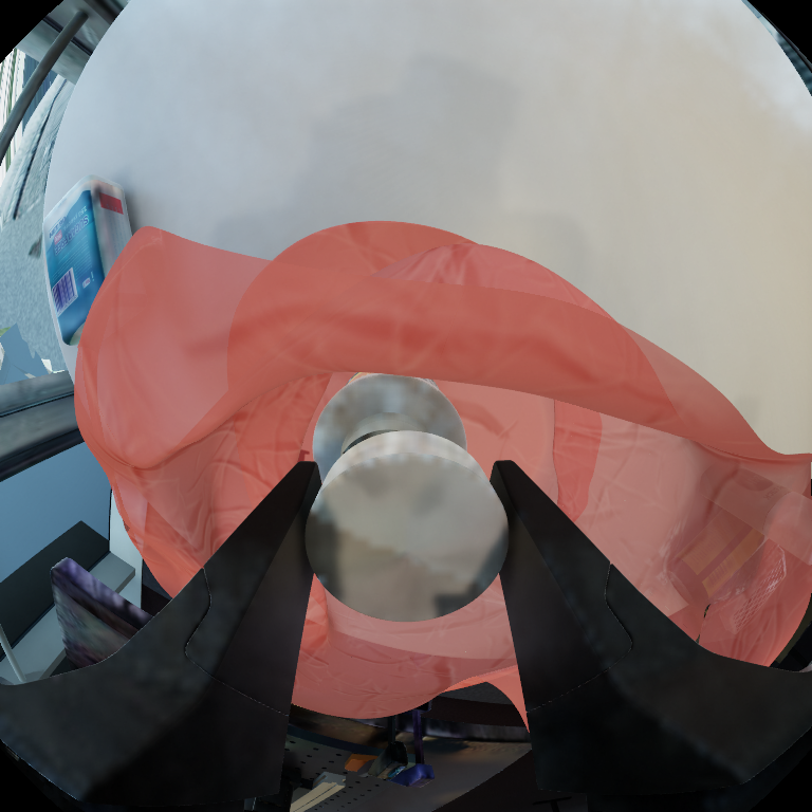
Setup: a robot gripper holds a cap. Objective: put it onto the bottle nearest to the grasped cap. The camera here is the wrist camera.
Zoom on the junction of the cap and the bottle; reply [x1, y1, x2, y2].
[270, 300, 580, 610]
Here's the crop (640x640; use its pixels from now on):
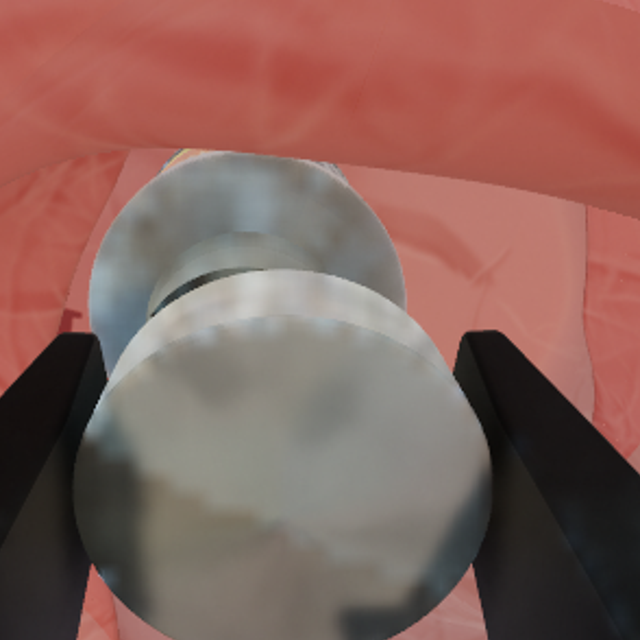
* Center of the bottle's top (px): x=244, y=373
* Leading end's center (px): x=281, y=444
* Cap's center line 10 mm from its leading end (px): x=283, y=493
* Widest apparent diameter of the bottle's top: 219 px
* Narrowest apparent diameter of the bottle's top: 199 px
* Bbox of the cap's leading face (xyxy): [102, 269, 459, 584]
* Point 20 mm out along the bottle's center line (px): x=241, y=441
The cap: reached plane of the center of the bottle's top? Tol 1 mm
No
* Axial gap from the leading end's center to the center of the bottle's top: 25.5 mm
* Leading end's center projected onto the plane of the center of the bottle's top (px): x=276, y=356
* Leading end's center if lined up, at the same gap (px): x=239, y=464
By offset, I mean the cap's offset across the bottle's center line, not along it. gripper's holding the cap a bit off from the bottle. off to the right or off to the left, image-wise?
to the right
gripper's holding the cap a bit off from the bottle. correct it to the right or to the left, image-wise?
to the left
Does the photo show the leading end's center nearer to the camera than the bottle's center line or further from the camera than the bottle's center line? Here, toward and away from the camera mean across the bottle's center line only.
Nearer
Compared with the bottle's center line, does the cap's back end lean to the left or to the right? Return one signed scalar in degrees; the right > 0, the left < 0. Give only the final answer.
0
